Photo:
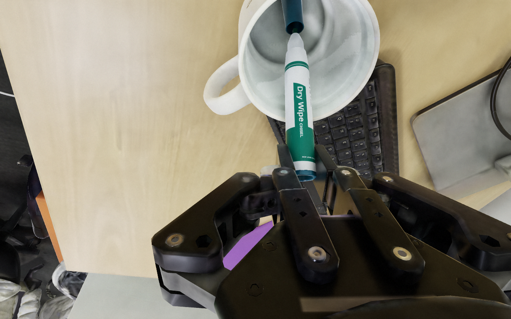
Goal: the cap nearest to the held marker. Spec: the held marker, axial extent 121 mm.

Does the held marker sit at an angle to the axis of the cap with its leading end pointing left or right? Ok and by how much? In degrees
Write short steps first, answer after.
Leading end at (294, 28)
50 mm back along its center line: (297, 83)
If it were straight, that would be at (300, 84)
The difference has a component of 3.8 px left
At about 1.4 px/mm, that's 3.8 / 1.4 = 2.7 mm
Its back end leans asin(2.7 / 50) = 3° that way, so its leading end points right
Final answer: right, 3 deg
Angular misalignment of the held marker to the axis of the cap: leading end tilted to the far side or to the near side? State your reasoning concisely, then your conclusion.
If it were straight, the held marker would be seen about 47° from end-on
It's seen about 46° from end-on
Its back end leans 47 - 46 = 1° to the near side, so its leading end points to the far side
Final answer: far side
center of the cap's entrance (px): (294, 28)
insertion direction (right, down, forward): [-0.05, -0.96, 0.29]
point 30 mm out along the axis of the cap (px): (298, 60)
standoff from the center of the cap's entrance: 0.7 mm
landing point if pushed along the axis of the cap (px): (294, 28)
